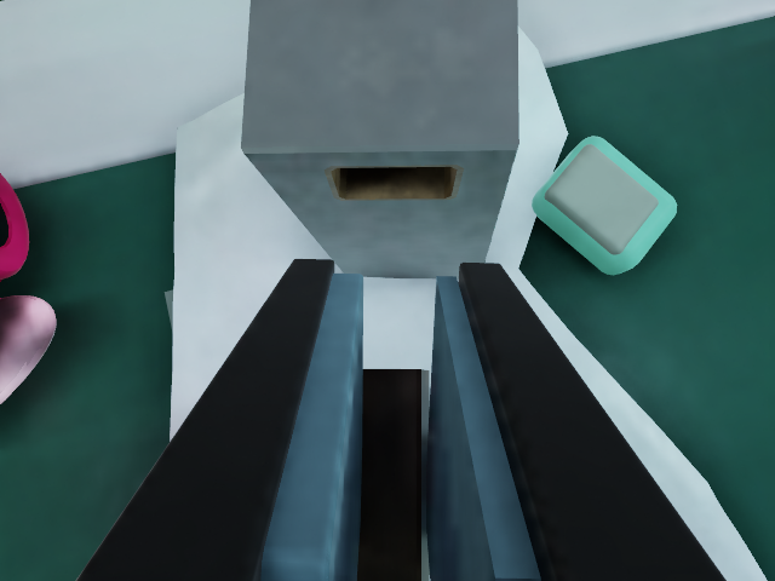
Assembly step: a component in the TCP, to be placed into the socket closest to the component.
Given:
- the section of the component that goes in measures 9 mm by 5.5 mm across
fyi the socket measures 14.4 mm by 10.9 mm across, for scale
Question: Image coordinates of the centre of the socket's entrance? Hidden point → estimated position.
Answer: (394, 184)

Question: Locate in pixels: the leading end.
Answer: (390, 369)

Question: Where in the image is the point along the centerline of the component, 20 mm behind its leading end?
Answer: (387, 552)

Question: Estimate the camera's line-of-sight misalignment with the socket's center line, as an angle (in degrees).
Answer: 71°

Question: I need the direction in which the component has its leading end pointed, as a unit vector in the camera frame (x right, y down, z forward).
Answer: [0.02, -0.99, 0.16]

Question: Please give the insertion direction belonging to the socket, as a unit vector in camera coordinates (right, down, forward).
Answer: [0.02, -0.99, 0.16]

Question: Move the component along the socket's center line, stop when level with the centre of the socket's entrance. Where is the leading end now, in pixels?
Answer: (394, 193)

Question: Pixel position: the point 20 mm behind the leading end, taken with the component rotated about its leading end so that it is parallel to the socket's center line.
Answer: (385, 552)

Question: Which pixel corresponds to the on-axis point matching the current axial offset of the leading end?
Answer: (389, 368)

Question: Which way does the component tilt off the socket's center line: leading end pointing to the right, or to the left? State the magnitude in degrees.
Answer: 0°

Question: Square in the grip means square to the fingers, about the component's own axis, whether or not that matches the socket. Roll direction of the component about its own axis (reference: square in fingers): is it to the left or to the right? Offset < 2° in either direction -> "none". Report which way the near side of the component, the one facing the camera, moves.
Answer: Left

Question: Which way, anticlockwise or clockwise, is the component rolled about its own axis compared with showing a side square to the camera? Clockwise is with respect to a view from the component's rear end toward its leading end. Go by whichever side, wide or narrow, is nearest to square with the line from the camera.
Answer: Anticlockwise

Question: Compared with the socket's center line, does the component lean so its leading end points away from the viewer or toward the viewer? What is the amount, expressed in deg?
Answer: 0°

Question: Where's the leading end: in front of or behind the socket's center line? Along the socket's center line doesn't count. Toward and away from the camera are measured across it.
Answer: Behind

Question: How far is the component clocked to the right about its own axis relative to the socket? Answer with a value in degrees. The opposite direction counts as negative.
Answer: -16
